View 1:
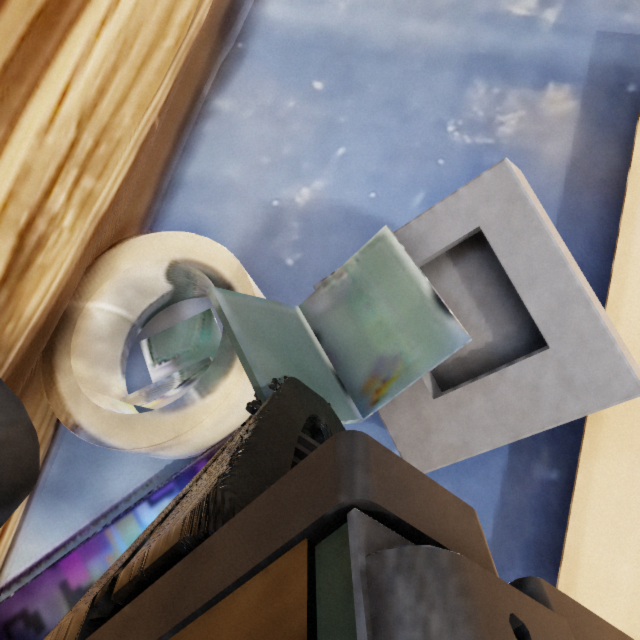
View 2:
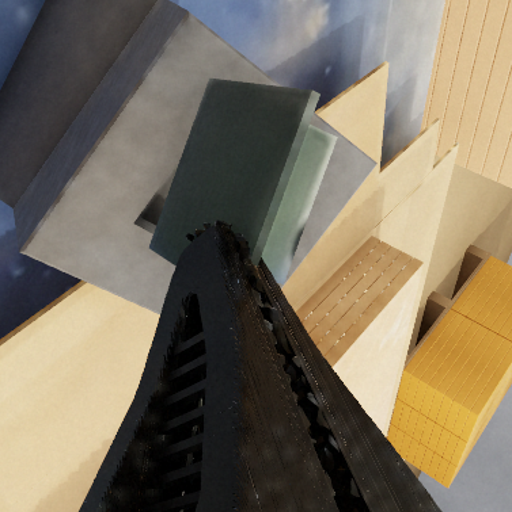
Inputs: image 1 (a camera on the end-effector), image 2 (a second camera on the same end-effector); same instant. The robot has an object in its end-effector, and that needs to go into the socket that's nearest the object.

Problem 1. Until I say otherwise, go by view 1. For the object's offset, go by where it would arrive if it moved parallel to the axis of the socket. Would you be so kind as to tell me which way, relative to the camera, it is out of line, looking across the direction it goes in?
Away from the camera

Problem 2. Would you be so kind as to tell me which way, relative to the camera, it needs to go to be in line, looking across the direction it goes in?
Toward the camera

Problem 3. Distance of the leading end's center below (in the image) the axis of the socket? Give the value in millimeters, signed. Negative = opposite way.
-7

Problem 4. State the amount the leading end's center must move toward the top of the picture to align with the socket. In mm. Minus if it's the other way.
-7

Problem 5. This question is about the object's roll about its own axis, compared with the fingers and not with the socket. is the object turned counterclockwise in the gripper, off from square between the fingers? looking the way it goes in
no

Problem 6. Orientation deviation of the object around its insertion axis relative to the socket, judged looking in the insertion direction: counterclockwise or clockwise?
counterclockwise
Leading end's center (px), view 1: (375,323)
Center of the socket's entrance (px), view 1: (455,316)
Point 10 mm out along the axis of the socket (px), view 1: (447,320)
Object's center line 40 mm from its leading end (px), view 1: (300,306)
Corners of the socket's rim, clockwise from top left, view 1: (374,289), (479,226), (549,348), (433,399)
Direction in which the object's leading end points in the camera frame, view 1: [0.56, 0.12, 0.82]
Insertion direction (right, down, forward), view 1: [0.50, -0.12, 0.86]
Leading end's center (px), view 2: (247,188)
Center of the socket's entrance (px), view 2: (231,197)
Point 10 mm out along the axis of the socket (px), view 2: (241,209)
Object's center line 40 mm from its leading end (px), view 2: (340,222)
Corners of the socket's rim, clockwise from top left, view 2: (221,101), (319,173), (239,279), (133,223)
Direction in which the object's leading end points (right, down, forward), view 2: [-0.57, -0.24, 0.79]
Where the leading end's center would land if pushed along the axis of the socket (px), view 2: (213,151)
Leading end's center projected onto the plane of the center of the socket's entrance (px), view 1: (408,312)

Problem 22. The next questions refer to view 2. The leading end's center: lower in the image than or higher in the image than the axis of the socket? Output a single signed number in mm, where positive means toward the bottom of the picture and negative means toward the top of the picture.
-16
